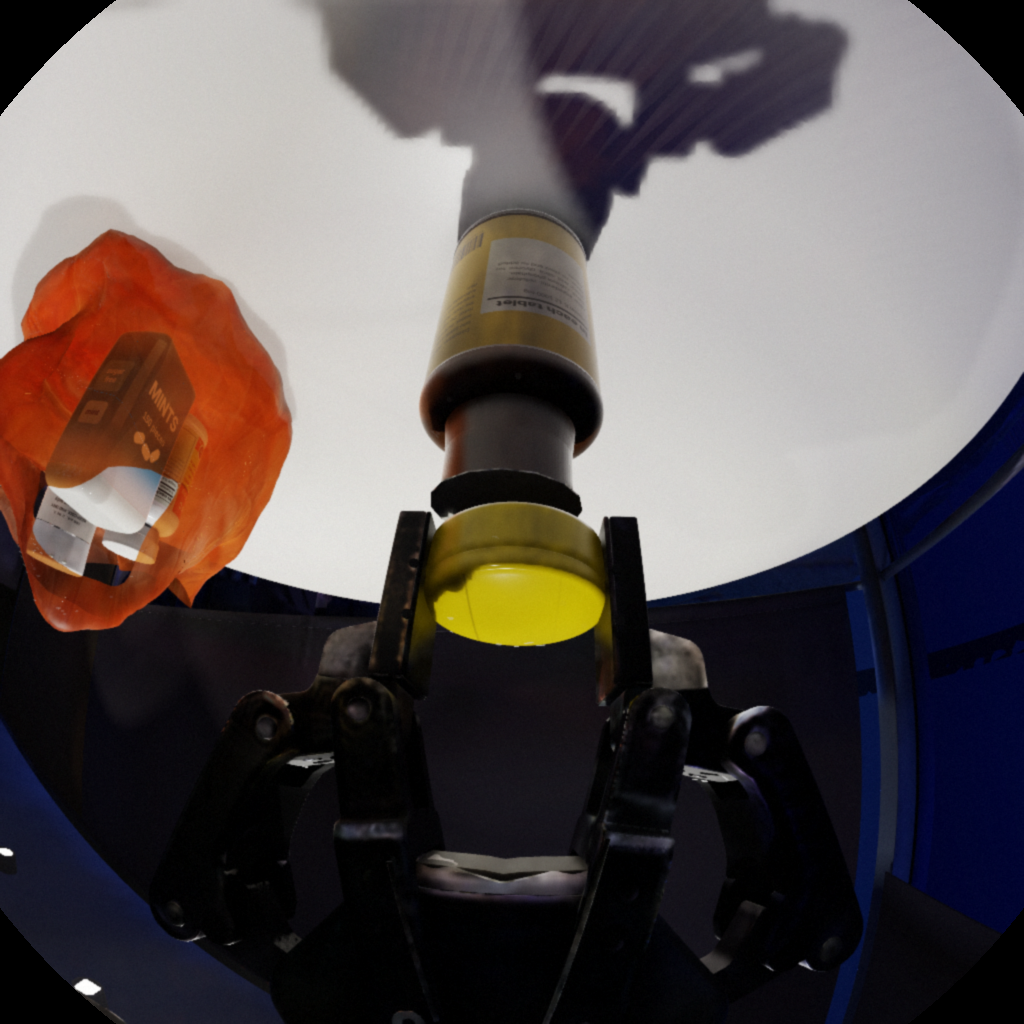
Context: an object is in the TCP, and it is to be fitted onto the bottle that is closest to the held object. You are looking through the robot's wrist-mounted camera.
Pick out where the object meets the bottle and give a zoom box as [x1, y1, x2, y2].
[310, 370, 660, 720]
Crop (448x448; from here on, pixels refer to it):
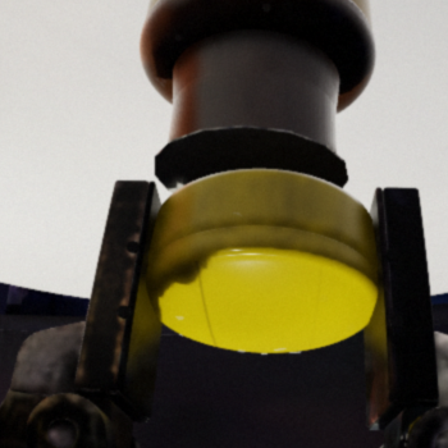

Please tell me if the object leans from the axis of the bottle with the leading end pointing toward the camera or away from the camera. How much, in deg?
13 degrees away

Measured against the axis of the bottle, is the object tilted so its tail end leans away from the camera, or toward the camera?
Toward

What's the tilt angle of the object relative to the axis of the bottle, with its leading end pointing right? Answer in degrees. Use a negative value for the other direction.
1

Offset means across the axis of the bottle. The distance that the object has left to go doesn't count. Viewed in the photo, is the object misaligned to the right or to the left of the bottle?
Right

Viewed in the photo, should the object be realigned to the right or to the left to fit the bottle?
Left
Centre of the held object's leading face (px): (264, 239)
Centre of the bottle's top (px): (250, 177)
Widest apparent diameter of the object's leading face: 220 px
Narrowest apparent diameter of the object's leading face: 121 px
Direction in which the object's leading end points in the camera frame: [0.04, -0.78, 0.62]
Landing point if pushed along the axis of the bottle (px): (266, 179)
